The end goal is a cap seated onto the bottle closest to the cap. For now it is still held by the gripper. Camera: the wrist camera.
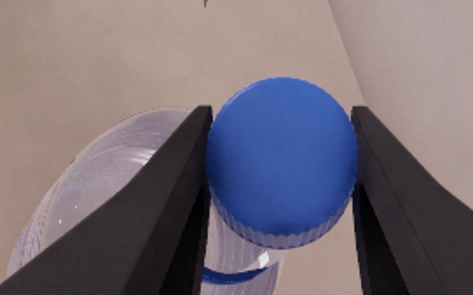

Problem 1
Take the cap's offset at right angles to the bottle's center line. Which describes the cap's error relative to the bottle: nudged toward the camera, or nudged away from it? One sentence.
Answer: It's nudged away from the camera.

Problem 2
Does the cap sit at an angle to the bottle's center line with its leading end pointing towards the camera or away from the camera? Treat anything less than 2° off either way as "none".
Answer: Away

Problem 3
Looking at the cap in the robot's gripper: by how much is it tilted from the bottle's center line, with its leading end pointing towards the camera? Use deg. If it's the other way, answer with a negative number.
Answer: -23

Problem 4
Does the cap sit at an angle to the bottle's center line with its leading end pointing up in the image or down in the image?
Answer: Down

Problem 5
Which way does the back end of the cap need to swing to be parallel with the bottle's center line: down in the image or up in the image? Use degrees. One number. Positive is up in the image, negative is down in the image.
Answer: -12
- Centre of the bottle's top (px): (251, 197)
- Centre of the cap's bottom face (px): (281, 166)
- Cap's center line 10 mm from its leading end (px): (282, 152)
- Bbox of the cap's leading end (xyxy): [207, 95, 354, 250]
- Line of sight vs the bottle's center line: 26°
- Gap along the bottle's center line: 8.6 mm
